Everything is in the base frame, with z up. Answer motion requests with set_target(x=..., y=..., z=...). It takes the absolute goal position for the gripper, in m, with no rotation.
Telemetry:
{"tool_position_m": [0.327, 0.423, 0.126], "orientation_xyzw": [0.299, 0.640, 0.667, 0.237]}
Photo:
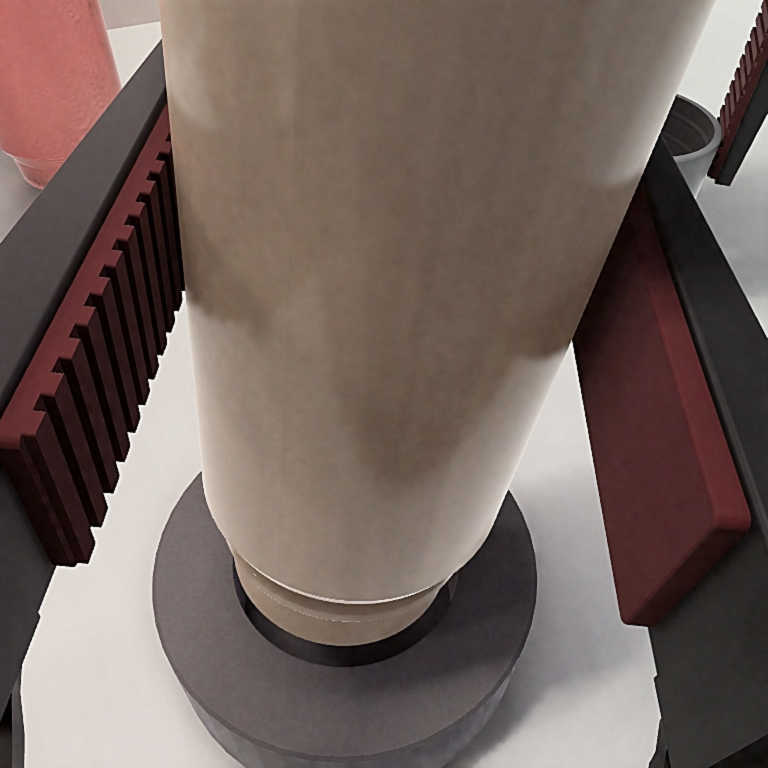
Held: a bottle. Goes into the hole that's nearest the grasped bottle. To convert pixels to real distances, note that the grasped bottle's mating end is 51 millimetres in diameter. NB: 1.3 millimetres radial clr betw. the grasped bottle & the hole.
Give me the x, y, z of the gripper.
[0.327, 0.423, 0.126]
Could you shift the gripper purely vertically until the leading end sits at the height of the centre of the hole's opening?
set_target(x=0.327, y=0.423, z=0.114)
